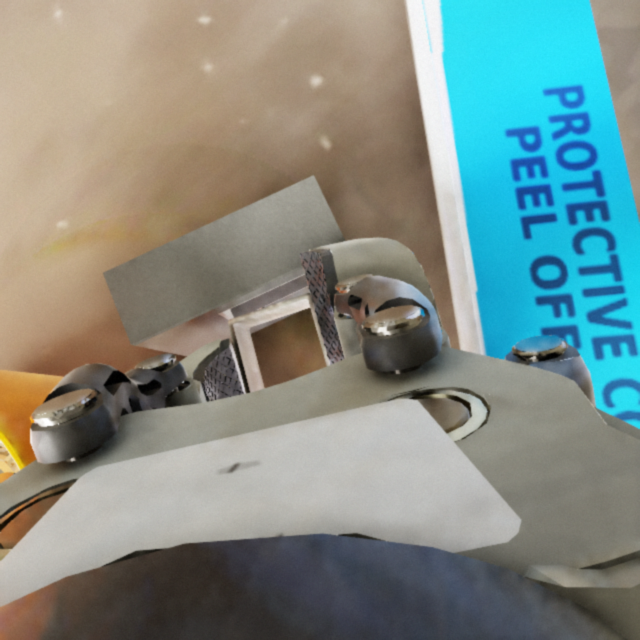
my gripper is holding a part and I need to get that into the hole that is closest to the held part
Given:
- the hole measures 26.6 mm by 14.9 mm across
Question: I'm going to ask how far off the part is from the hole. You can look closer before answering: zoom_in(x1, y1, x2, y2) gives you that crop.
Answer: zoom_in(210, 250, 360, 400)
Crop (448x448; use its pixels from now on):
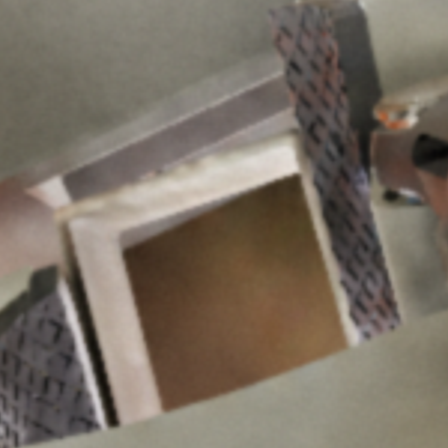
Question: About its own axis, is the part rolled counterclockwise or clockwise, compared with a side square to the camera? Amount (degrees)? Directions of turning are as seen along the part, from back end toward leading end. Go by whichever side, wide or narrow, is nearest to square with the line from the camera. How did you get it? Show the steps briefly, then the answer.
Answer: Across its leading end, its midline runs from (77, 217) to (316, 136)
Square to the camera, that would run from (69, 212) to (319, 142)
So it's rolled about 14° counterclockwise
Answer: 14° counterclockwise
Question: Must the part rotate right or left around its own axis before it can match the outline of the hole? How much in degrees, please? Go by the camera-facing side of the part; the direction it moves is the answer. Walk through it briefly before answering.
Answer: Across its leading end, its midline runs from (77, 217) to (316, 136)
Matched to the hole, that would run from (72, 215) to (318, 139)
So it's rolled about 8° left
Answer: 8° right
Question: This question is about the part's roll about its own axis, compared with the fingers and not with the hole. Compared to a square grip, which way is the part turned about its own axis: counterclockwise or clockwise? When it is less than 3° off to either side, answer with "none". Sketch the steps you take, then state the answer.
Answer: Across its leading end, its midline runs from (77, 217) to (316, 136)
Square in the fingers, that would run from (71, 214) to (319, 140)
So it's rolled about 10° counterclockwise
Answer: Counterclockwise
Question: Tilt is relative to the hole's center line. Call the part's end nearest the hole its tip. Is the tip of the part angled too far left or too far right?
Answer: Too far right
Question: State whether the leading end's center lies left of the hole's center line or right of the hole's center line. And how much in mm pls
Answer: 0.0 mm
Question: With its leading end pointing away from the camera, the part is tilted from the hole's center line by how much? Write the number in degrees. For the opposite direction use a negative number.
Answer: 0
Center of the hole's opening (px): (179, 141)
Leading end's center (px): (195, 177)
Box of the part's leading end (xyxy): [51, 125, 330, 224]
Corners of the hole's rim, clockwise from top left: (36, 186), (296, 67), (308, 100), (73, 208)
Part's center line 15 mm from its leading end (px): (237, 324)
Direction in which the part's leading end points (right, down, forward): [-0.28, -0.94, 0.17]
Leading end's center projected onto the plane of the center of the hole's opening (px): (178, 141)
